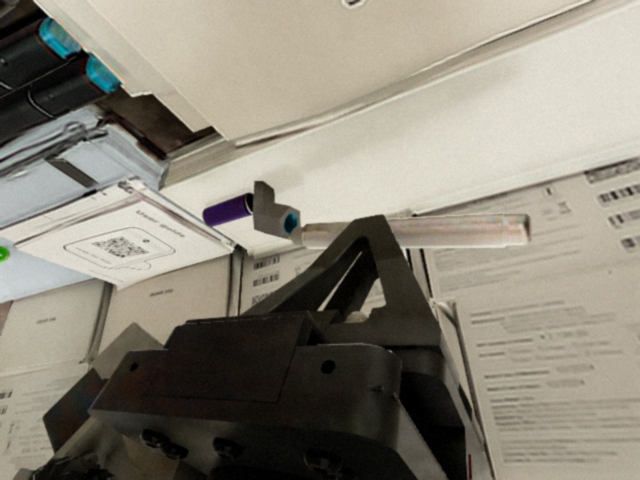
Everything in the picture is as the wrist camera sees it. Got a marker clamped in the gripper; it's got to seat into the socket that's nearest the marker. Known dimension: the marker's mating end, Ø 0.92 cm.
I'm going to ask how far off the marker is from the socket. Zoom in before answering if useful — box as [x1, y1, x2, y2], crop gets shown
[250, 170, 350, 270]
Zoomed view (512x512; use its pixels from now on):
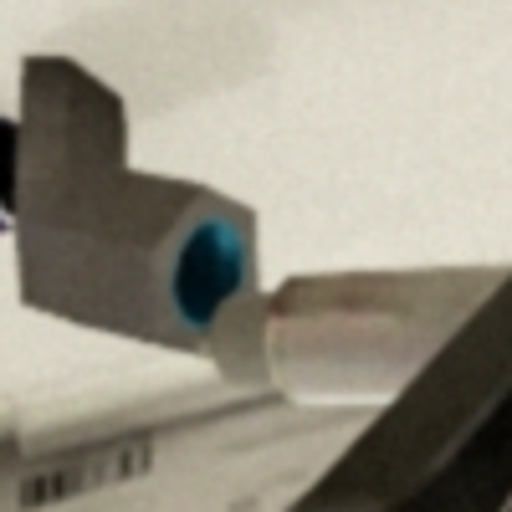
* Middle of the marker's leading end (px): (198, 341)
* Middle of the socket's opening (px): (209, 273)
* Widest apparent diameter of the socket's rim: 104 px
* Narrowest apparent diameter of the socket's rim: 65 px
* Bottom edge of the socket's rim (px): (197, 324)
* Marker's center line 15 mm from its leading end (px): (320, 337)
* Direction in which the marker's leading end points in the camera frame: [-0.82, 0.02, 0.57]
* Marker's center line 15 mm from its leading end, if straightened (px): (319, 372)
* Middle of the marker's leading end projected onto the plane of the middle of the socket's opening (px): (179, 336)
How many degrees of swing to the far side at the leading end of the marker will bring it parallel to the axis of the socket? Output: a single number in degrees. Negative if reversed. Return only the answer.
-2.6
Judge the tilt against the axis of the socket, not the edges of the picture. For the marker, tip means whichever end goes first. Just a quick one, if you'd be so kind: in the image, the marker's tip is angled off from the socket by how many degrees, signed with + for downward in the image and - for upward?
+12.5°
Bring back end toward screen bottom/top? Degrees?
Toward screen bottom, 12.5°
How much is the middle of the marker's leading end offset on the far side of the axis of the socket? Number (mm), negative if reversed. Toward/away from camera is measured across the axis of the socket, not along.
-2
